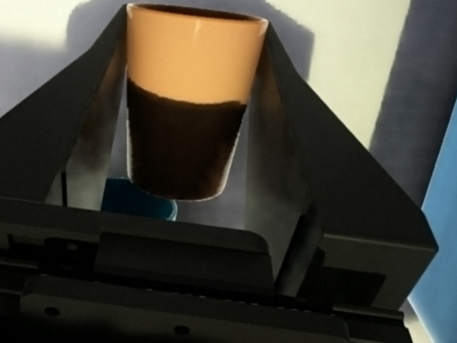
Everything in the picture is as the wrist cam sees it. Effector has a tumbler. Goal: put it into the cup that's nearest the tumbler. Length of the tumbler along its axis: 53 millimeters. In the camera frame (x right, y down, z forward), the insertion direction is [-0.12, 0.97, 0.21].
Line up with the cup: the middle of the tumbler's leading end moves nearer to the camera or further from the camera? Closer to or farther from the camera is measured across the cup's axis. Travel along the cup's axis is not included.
Further

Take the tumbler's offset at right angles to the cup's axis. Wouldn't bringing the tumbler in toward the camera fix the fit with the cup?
No

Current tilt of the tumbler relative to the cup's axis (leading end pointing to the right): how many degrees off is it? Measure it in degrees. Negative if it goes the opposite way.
1
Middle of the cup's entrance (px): [122, 200]
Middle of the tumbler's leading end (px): [175, 180]
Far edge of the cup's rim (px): [127, 179]
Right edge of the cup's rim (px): [173, 207]
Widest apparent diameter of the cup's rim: 104 px
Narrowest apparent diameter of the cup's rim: 47 px
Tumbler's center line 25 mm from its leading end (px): [185, 103]
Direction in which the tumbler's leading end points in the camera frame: [-0.11, 0.97, 0.20]
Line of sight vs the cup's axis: 64 degrees
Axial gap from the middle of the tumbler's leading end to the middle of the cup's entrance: 21.0 mm
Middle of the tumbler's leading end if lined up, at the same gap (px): [128, 147]
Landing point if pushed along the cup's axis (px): [167, 241]
